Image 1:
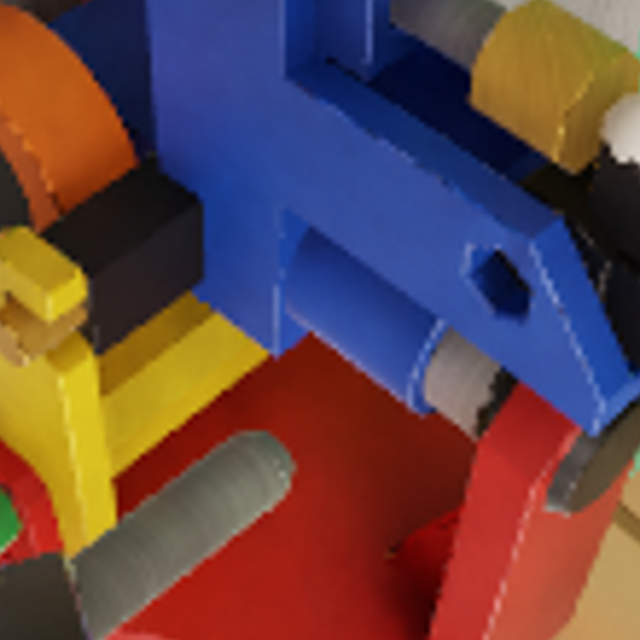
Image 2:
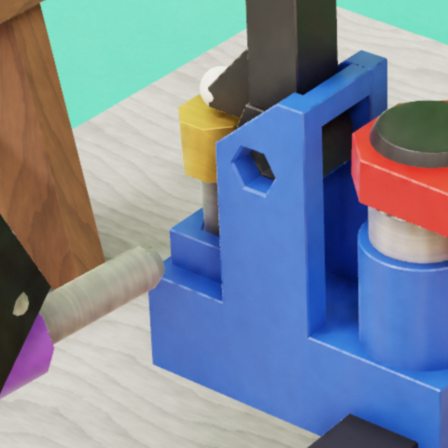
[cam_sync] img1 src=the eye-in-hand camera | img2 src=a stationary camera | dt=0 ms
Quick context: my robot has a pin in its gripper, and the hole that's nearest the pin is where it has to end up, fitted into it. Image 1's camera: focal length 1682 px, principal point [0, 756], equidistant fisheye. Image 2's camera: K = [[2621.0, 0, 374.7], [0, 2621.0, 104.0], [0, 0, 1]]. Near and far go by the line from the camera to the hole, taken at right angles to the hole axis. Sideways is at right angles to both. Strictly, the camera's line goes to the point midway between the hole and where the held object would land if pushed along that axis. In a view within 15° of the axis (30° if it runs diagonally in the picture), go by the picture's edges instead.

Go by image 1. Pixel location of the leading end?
[272, 455]

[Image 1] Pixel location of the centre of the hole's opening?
[496, 283]

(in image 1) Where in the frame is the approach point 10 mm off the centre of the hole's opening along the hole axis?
[435, 331]

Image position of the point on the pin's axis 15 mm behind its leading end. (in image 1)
[166, 536]

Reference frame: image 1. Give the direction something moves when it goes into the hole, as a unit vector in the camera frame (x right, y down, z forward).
[0.76, -0.62, 0.20]

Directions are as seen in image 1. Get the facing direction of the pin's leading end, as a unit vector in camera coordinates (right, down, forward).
[0.75, -0.60, 0.28]

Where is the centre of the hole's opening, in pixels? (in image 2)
[253, 171]

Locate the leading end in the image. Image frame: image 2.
[152, 262]

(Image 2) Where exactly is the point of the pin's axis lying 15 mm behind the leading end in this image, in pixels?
[90, 297]

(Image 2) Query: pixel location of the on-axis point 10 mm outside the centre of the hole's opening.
[219, 194]

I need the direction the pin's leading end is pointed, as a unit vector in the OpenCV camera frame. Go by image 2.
[0.65, -0.35, 0.67]

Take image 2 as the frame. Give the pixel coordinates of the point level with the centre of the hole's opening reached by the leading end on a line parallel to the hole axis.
[267, 184]

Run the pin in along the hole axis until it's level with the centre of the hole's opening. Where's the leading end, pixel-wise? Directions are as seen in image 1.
[480, 292]

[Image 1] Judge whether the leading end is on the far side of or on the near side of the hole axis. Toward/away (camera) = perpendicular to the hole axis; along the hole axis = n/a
far side

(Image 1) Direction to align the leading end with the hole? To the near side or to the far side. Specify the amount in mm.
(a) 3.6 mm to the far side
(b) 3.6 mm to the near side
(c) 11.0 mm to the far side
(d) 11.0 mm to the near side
b

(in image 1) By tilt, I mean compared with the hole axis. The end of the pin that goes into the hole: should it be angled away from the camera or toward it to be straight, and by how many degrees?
Toward the camera, 5°

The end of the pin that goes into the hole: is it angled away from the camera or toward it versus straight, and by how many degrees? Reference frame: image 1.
Away from the camera, 5°

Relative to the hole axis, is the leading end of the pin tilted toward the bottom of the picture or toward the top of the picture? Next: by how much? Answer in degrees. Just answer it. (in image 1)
0°

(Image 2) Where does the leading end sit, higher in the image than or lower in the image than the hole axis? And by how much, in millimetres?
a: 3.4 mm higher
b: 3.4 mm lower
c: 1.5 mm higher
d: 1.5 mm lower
b

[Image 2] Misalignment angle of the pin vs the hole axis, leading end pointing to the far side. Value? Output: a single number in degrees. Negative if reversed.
-2

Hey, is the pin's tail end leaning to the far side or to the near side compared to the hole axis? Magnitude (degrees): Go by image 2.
2° to the far side
